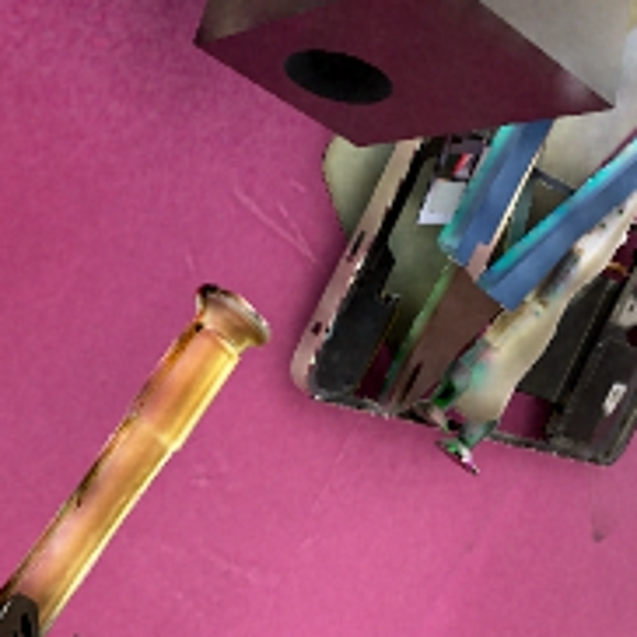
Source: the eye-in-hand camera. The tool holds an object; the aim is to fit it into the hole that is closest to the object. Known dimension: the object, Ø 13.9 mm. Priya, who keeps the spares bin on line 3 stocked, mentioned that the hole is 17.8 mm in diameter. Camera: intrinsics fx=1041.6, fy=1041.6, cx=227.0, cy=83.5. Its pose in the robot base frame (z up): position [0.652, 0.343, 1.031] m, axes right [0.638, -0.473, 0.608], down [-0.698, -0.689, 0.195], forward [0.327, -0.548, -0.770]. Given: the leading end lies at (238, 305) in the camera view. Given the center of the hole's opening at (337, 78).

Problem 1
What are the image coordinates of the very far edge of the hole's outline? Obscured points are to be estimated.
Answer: (330, 99)
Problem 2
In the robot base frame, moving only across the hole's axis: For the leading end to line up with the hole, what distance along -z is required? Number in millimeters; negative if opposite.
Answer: -10.8
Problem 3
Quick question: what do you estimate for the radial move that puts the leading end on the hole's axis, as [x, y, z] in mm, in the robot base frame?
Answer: [2.0, 5.4, 10.8]
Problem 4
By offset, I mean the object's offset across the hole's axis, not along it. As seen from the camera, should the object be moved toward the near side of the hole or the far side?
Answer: near
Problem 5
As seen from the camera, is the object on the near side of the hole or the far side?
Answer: far
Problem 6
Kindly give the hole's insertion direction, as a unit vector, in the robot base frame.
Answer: [0.92, 0.26, -0.30]
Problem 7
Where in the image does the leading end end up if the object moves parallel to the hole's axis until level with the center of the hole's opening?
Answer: (299, 96)
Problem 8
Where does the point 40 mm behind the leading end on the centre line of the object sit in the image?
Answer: (75, 537)
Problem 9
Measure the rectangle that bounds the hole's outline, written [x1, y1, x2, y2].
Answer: [283, 49, 393, 103]
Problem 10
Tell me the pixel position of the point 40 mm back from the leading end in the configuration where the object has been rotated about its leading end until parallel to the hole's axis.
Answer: (158, 582)
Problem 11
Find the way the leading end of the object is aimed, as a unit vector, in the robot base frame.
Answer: [0.99, -0.02, -0.13]
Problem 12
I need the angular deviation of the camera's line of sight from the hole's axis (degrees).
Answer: 65°
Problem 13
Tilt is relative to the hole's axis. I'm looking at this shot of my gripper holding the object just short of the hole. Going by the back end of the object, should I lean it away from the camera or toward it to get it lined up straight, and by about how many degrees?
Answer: Away from the camera, 6°
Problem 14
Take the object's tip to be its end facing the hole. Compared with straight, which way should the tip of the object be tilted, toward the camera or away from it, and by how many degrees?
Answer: Toward the camera, 6°
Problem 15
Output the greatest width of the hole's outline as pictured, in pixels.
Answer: 112 px
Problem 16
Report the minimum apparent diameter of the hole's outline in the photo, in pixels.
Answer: 47 px
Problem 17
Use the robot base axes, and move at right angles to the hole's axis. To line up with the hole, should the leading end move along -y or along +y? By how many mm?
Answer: +y, 5.4 mm
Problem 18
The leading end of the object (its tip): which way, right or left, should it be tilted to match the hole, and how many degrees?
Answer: Left, 18°
